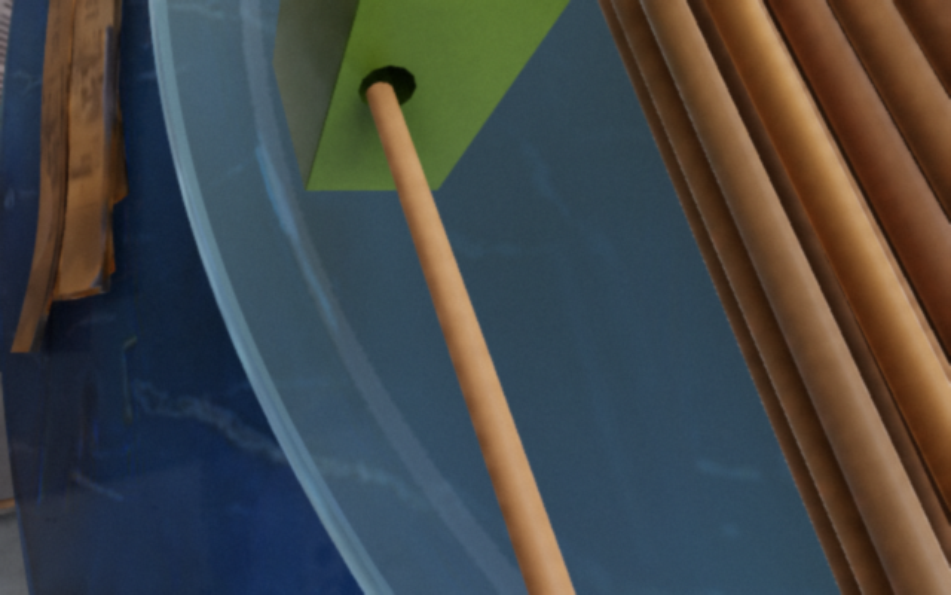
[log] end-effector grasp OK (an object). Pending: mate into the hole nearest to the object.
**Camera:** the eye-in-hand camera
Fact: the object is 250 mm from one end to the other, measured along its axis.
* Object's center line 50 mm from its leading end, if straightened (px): (460, 344)

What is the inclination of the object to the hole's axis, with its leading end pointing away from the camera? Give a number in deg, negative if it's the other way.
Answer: -2

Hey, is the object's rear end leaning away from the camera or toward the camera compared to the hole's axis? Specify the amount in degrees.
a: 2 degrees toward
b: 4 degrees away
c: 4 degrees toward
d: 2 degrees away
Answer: d
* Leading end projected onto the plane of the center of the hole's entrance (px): (375, 81)
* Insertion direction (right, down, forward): [-0.31, -0.92, 0.25]

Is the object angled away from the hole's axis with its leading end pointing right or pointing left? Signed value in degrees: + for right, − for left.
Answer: -1
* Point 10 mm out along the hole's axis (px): (402, 132)
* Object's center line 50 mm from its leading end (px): (465, 343)
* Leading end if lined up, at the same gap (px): (390, 97)
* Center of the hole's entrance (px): (387, 89)
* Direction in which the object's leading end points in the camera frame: [-0.33, -0.92, 0.22]
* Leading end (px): (378, 89)

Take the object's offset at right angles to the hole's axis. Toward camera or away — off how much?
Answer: 3 mm toward the camera.

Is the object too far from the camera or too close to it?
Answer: Too close to the camera, by 3 mm.
